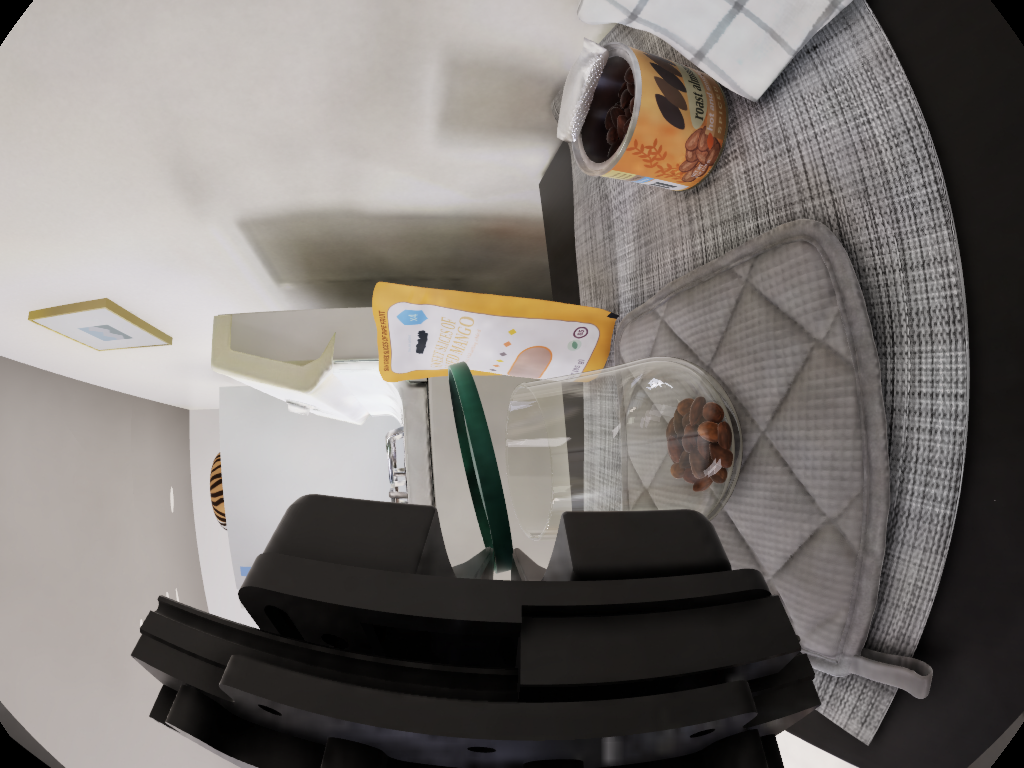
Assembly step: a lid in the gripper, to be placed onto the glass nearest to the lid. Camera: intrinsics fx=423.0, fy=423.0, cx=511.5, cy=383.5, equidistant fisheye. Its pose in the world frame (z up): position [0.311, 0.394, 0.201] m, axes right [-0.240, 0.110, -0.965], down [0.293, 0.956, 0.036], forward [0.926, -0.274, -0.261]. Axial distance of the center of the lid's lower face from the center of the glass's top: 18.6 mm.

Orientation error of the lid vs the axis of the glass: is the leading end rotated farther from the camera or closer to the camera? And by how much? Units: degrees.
6 degrees closer
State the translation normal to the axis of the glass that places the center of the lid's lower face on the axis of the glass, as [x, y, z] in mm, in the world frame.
[3.8, -0.6, 0.0]
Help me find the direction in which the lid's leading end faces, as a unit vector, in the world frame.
[-0.11, -0.13, -0.99]
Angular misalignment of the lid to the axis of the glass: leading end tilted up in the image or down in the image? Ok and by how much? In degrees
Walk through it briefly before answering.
Leading end at (484, 466)
10 mm back along its center line: (461, 471)
If it were straight, that would be at (461, 467)
The difference has a component of 3.3 px down in the image
At about 2.38 px/mm, that's 3.3 / 2.38 = 1.4 mm
Its back end leans asin(1.4 / 10) = 8° that way, so its leading end points up in the image
Answer: 8 degrees up
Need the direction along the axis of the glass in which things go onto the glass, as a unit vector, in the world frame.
[0.00, 0.00, -1.00]
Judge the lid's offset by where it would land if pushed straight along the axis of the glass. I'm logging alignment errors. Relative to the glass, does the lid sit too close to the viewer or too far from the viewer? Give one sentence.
It sits too close to the viewer.
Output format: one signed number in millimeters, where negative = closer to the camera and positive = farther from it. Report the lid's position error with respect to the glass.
-3.9
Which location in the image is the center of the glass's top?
(524, 462)
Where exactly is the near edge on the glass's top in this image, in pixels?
(551, 459)
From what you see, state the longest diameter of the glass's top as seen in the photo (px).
159
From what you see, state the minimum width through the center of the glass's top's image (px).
46
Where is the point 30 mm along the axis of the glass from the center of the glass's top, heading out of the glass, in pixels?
(456, 467)
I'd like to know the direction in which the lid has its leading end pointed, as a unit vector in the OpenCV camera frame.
[0.96, -0.19, 0.19]
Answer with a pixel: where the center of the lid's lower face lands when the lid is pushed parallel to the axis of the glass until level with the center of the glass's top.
(526, 462)
